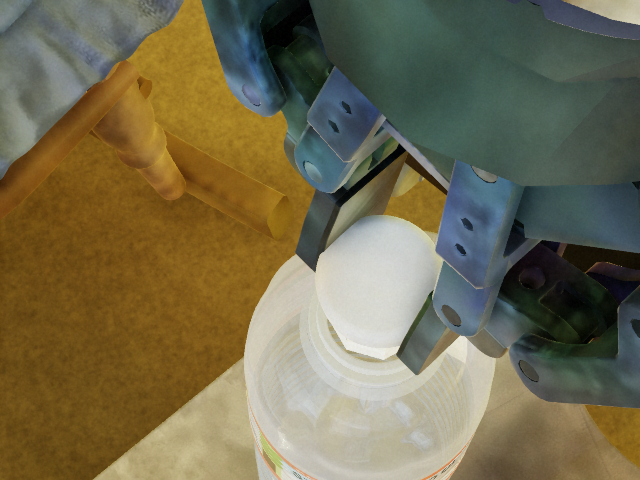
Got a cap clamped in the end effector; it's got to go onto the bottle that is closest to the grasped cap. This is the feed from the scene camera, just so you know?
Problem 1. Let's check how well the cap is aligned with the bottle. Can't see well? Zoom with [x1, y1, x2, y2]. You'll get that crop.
[280, 200, 490, 410]
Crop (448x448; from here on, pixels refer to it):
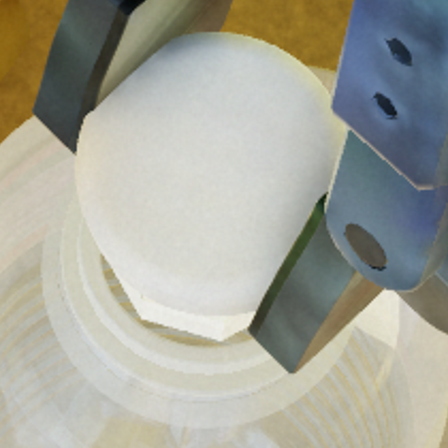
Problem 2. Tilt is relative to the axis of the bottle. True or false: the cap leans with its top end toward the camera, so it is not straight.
True
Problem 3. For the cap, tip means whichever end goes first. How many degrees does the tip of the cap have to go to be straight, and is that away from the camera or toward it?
9°, toward the camera
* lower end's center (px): (217, 181)
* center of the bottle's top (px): (210, 219)
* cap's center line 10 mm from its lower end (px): (211, 164)
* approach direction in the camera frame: [-0.02, 0.33, 0.94]
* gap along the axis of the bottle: 13.0 mm
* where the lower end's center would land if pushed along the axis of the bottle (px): (211, 218)
